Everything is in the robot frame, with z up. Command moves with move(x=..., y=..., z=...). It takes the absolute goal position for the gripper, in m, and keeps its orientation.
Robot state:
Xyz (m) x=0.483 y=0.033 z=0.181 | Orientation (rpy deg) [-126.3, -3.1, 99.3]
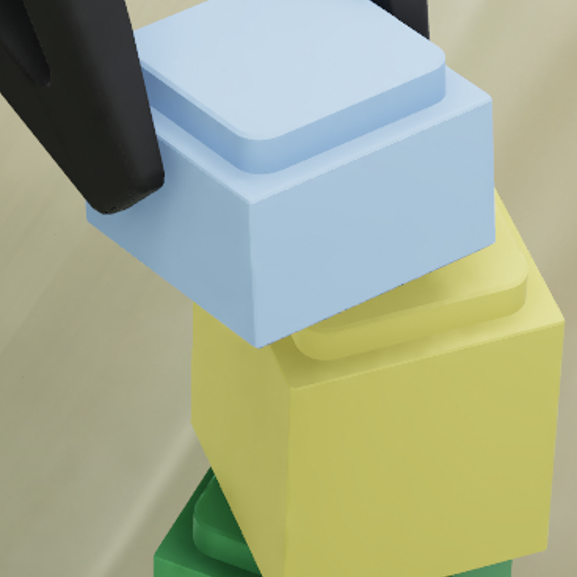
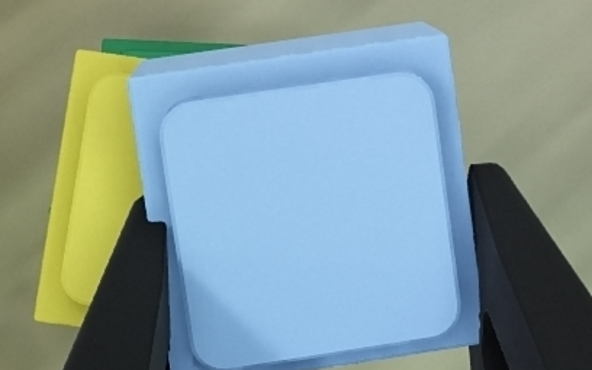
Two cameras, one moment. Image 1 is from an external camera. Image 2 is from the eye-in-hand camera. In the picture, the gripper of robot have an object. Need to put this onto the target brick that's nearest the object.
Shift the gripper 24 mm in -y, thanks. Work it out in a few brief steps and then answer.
Now at x=0.483 y=0.033 z=0.181
Move by x=0.000 y=-0.024 z=0.000
x: 0.483 + 0.000 = 0.483
y: 0.033 - 0.024 = 0.009
z: 0.181 + 0.000 = 0.181
Answer: move(x=0.483, y=0.009, z=0.181)
